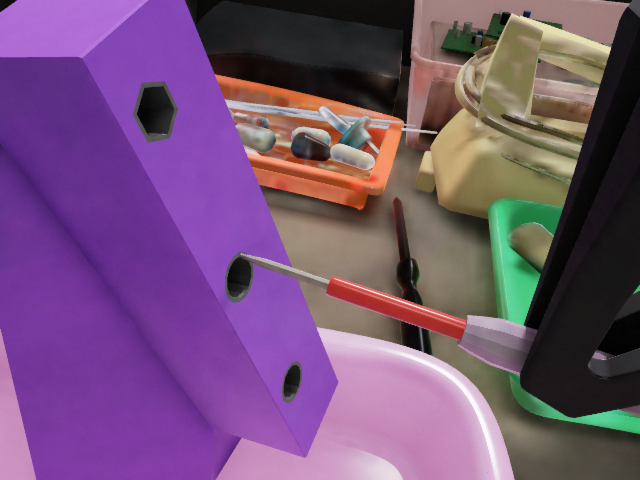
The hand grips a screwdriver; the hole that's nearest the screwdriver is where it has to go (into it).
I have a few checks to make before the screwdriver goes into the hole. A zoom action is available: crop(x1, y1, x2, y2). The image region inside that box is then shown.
crop(180, 150, 380, 350)
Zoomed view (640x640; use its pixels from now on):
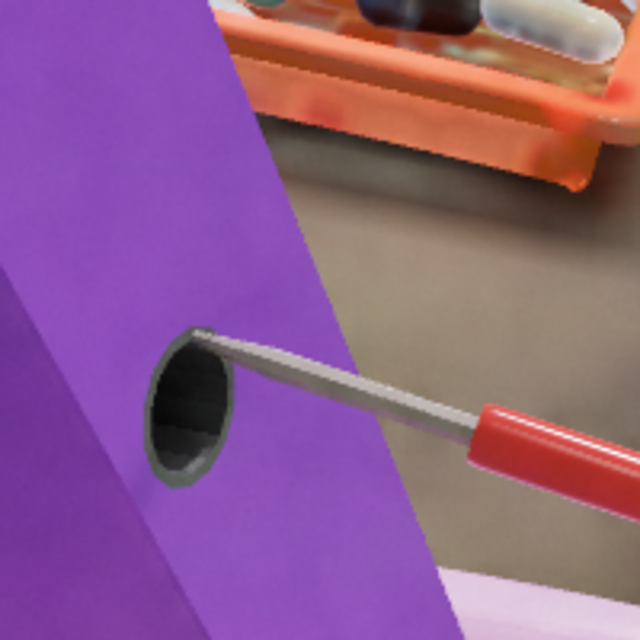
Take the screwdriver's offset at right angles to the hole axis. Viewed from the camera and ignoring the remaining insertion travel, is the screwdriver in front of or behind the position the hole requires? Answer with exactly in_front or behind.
in_front
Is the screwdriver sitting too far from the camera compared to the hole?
No
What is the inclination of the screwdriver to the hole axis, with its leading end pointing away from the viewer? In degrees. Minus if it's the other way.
-20
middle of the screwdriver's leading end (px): (193, 337)
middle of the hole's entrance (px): (190, 407)
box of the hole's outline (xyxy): [151, 340, 227, 475]
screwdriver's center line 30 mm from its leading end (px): (581, 468)
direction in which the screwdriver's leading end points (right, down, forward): [-0.94, -0.31, 0.10]
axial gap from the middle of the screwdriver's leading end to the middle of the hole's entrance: 1 mm
